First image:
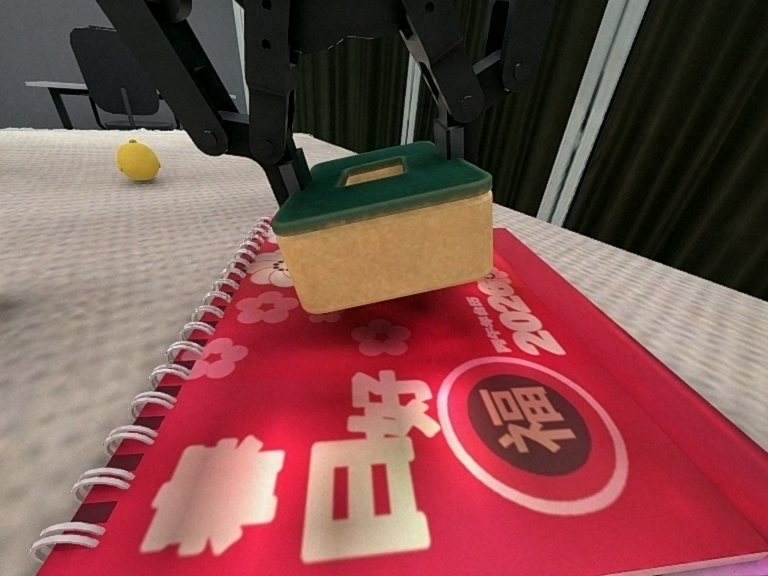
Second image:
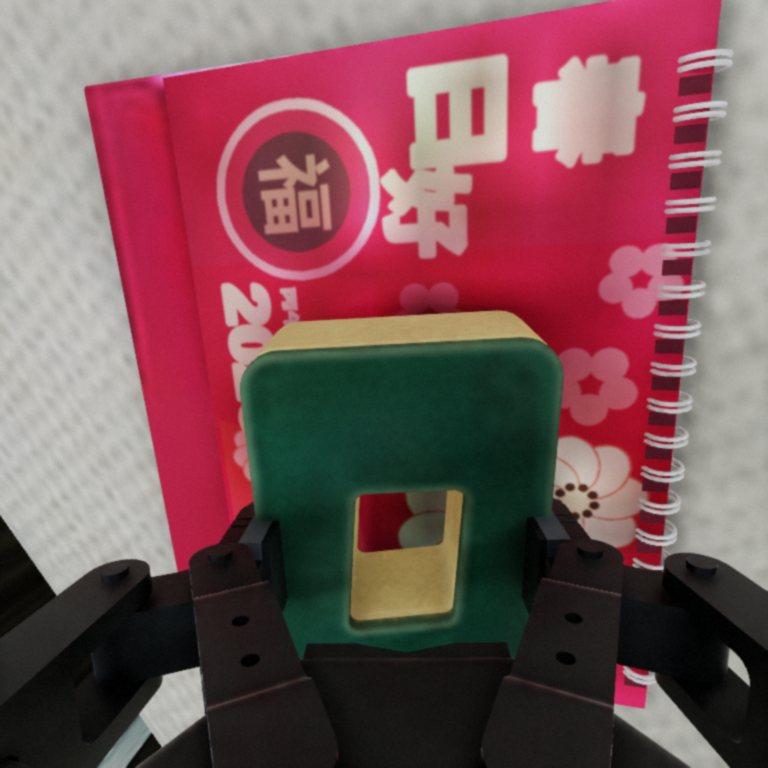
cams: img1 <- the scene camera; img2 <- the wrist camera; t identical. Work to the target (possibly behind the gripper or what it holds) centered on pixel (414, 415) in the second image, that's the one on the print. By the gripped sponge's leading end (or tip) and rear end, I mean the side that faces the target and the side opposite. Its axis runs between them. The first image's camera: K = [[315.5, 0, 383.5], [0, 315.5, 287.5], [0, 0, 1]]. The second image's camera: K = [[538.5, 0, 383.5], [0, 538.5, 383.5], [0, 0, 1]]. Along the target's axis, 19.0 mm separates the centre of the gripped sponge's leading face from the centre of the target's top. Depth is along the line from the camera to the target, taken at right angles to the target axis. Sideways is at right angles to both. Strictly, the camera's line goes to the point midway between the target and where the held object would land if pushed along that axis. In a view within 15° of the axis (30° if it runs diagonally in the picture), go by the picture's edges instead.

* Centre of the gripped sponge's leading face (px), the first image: (387, 237)
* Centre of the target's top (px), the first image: (388, 292)
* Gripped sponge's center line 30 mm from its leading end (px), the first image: (374, 174)
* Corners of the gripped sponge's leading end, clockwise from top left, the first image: (328, 216), (433, 194), (502, 280), (300, 319)
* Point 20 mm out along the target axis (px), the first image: (391, 253)
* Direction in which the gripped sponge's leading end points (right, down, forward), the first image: [0.18, 0.84, 0.51]
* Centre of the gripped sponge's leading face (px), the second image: (401, 500)
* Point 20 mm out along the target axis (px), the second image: (398, 440)
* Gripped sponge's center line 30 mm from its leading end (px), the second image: (403, 566)
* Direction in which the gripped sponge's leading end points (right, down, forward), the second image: [0.02, -0.33, 0.94]
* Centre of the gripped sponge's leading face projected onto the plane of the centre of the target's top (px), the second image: (415, 471)
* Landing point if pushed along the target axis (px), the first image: (384, 272)
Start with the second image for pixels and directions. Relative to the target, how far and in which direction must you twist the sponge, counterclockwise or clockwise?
Twist it 2° counterclockwise.
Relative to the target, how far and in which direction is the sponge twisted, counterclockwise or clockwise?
It's twisted 2° clockwise.
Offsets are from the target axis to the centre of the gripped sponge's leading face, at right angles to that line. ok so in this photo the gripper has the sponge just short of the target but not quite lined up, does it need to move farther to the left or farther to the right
farther to the left
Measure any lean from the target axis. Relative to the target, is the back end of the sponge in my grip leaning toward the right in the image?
Yes
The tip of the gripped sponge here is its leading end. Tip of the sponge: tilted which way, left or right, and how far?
13° to the left
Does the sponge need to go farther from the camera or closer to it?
Closer to the camera, by 18 mm.
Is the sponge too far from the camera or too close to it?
Too far from the camera, by 18 mm.
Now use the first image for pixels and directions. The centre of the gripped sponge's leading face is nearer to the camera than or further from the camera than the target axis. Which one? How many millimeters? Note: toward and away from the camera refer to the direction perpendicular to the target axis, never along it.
Further, 20 mm
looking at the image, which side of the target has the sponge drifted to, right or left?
left
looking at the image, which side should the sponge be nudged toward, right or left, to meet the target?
right
